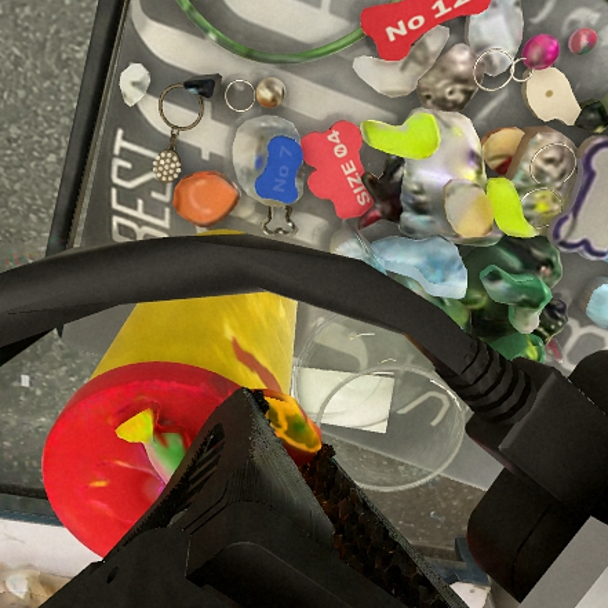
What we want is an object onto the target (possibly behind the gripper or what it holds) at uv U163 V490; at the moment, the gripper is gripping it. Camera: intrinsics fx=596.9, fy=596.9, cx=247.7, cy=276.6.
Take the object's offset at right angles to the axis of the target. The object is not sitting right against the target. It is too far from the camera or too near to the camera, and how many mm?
Too near to the camera, by 38.9 mm.
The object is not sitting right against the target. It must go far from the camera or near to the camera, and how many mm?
Far from the camera, by 38.9 mm.
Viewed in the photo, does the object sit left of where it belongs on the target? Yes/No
No
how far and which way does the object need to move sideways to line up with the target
30.2 mm left
